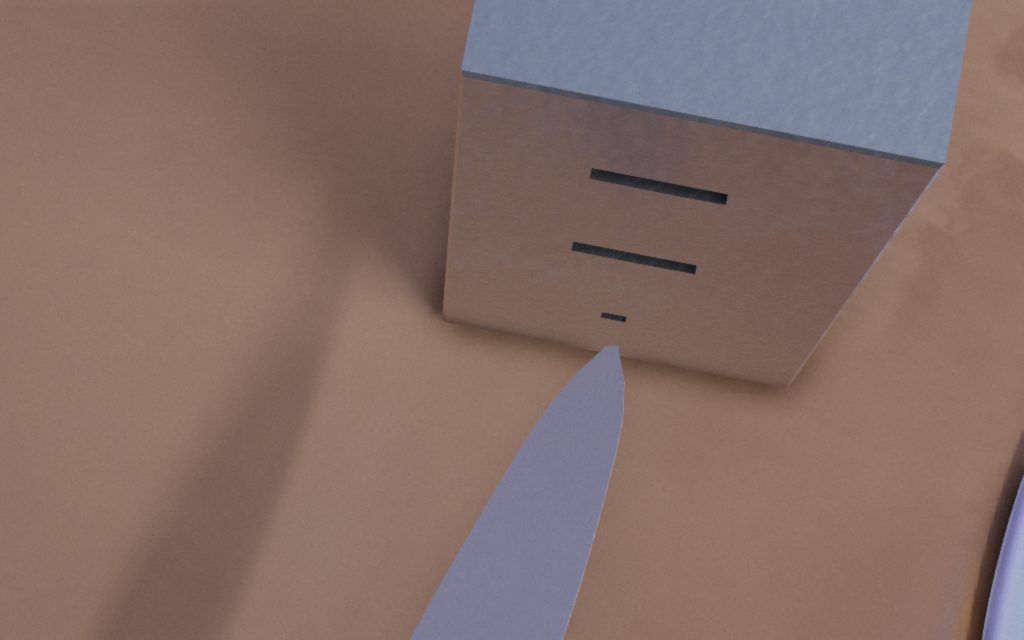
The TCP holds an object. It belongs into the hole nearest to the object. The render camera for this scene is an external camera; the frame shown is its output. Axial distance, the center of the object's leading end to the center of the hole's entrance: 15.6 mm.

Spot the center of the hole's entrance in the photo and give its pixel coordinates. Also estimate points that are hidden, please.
(634, 258)
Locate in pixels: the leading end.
(614, 345)
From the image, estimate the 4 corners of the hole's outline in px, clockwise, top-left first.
(573, 241), (698, 265), (694, 274), (571, 250)
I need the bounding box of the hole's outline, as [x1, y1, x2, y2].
[571, 241, 698, 274]
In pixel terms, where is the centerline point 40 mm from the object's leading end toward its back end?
(506, 602)
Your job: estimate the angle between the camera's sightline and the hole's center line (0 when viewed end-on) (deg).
76.3°
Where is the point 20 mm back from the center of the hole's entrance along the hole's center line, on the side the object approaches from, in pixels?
(609, 389)
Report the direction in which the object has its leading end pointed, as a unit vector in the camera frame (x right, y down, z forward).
[0.39, -0.89, 0.25]
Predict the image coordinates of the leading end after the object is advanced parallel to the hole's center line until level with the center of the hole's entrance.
(634, 241)
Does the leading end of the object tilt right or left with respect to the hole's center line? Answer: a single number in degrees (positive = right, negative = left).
11.9
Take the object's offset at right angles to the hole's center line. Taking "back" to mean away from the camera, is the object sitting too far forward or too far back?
too far forward
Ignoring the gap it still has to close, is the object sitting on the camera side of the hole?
Yes
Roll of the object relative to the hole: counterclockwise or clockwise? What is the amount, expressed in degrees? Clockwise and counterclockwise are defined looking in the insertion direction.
counterclockwise, 9.4°
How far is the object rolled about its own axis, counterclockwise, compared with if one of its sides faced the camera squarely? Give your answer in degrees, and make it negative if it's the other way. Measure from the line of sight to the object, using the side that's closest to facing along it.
10.3
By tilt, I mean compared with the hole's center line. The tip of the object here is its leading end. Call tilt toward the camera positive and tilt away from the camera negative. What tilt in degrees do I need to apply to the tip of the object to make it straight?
+3.2°
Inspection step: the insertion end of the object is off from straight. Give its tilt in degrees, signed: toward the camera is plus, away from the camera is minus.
-3.2°
